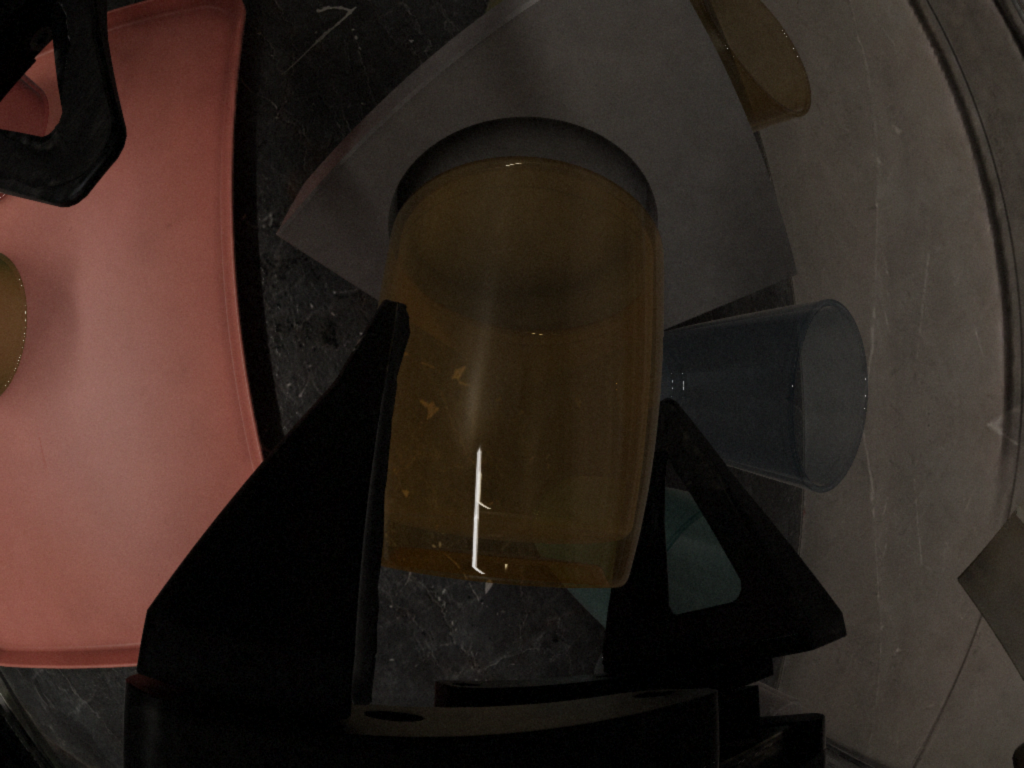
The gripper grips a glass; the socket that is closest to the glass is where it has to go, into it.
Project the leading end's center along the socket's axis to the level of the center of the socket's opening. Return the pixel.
[525, 249]
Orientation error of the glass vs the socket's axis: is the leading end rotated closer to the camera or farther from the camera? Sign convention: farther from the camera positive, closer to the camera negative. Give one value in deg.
-7
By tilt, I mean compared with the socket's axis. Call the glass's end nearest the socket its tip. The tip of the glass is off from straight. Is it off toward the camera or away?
toward
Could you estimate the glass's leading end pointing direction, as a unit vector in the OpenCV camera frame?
[0.08, -0.91, 0.41]
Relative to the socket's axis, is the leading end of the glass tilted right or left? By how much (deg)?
Right, 6°
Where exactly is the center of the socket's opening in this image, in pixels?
[523, 240]
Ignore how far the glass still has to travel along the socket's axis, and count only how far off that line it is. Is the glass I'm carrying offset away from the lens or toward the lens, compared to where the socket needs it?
It's offset away from the lens.
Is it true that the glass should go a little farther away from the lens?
No
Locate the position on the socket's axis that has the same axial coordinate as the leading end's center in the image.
[524, 254]
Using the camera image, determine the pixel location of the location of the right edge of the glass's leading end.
[659, 271]
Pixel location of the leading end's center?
[525, 263]
